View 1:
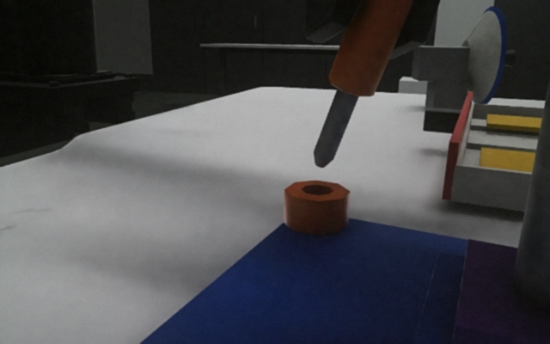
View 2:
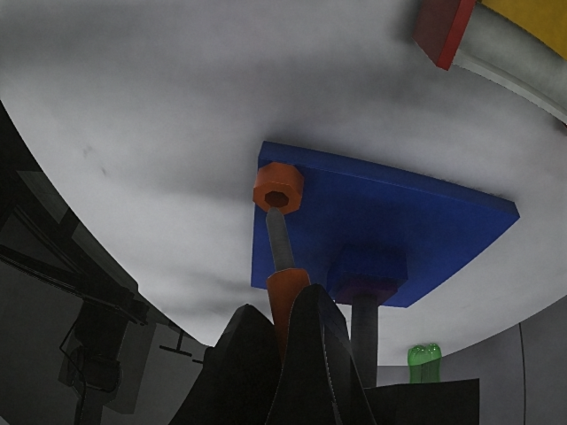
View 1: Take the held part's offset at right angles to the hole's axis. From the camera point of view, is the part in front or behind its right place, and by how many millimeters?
Behind, 2.9 mm
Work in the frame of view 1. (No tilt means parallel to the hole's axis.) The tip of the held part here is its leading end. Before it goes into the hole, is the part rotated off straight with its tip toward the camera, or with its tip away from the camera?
It's rotated with its tip away from the camera.
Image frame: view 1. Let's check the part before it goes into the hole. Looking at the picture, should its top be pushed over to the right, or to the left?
Left
